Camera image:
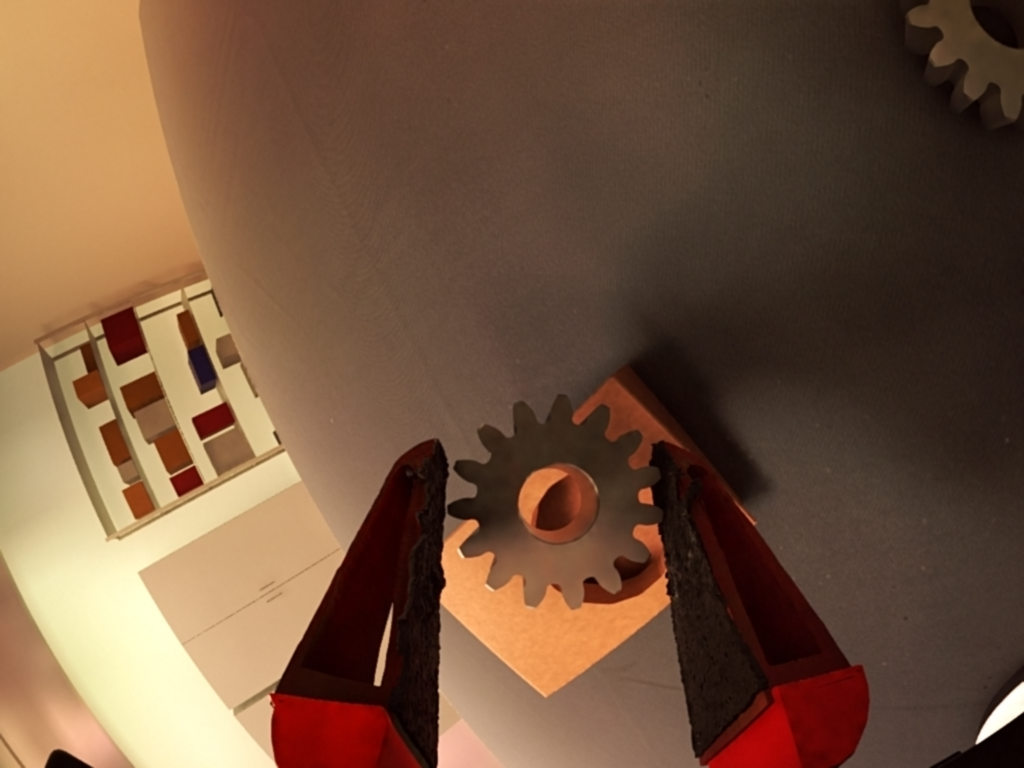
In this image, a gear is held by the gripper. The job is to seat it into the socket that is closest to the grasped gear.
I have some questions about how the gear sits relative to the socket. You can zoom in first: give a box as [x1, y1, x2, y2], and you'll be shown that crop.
[310, 290, 740, 720]
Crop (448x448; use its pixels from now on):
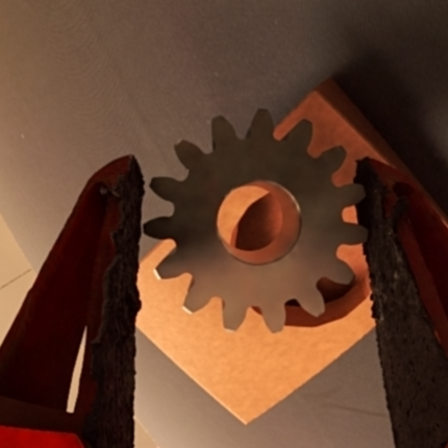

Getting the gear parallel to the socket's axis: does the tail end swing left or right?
Left

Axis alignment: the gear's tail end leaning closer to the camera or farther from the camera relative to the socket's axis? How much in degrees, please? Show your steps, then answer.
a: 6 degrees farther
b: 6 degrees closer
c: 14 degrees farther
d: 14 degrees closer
Leading end at [249, 218]
20 mm back along its center line: [256, 221]
If it were straight, that would be at [237, 242]
The difference has a component of 23.0 px closer to the camera
At about 4.94 px/mm, that's 23.0 / 4.94 = 4.7 mm
Its tail end leans asin(4.7 / 20) = 14° that way, so its leading end points farther from the camera
=> d

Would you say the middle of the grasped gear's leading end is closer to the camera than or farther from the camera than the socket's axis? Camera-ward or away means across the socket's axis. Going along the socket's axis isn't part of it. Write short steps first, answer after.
Leading end at [249, 218], socket at [304, 258]
Gap along the axis ≈ 21.7 mm
Pushed straight in, it lands at [258, 199]
Its miss has a component of 49.6 px closer to the camera
Scale that way ≈ 3.49 px/mm
Offset = 49.6 / 3.49 = 14.2 mm
=> Closer

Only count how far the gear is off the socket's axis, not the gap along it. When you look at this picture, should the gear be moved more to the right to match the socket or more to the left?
right

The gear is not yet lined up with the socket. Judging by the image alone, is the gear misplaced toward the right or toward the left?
Toward the left
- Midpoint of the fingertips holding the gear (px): [252, 184]
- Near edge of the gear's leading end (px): [263, 129]
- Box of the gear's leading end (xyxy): [159, 128, 338, 306]
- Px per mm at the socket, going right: 3.6
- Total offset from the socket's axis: 21.2 mm
